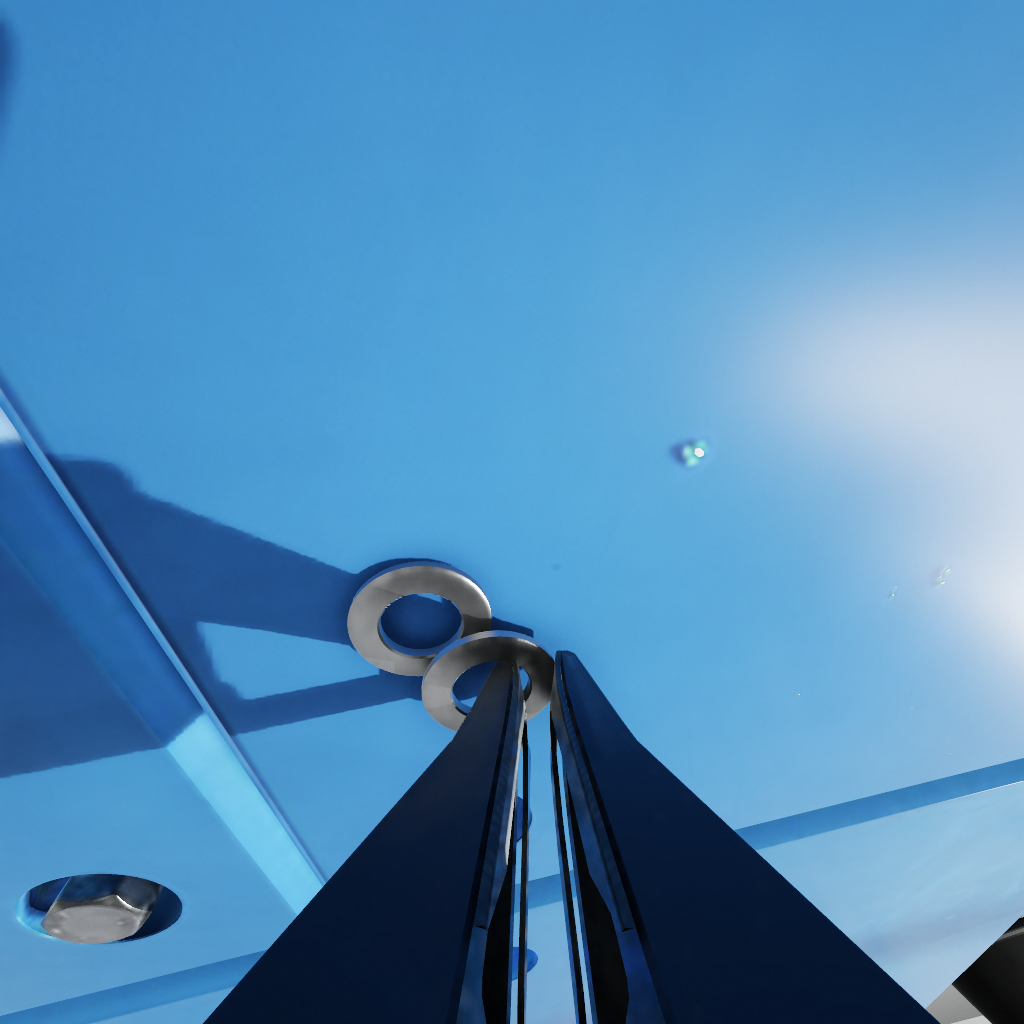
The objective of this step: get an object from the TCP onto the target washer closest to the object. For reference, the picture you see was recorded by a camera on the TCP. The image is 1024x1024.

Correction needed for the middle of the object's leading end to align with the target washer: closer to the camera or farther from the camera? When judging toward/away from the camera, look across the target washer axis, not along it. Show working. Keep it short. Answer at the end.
Leading end at (490,681), target washer at (421,627)
Gap along the axis ≈ 3.6 mm
Pushed straight on, it lands at (488,668)
Its miss has a component of 47.6 px farther from the camera
Scale that way ≈ 3.38 px/mm
Offset = 47.6 / 3.38 = 14.1 mm
=> closer

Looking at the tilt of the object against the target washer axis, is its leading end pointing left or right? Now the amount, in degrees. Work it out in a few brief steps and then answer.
Leading end at (490,681)
10 mm back along its center line: (496,720)
If it were straight, that would be at (495,720)
The difference has a component of 0.3 px right
At about 4.93 px/mm, that's 0.3 / 4.93 = 0.1 mm
Its tail end leans asin(0.1 / 10) = 1° that way, so its leading end points left
=> 1 deg left
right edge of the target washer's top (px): (492,620)
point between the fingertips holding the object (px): (534,676)
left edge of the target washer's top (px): (346,634)
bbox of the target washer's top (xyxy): [346, 567, 491, 678]
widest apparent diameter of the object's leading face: 135 px
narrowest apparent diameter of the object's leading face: 94 px
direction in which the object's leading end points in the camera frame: [-0.16, -0.45, 0.88]
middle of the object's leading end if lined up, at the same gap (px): (420,639)
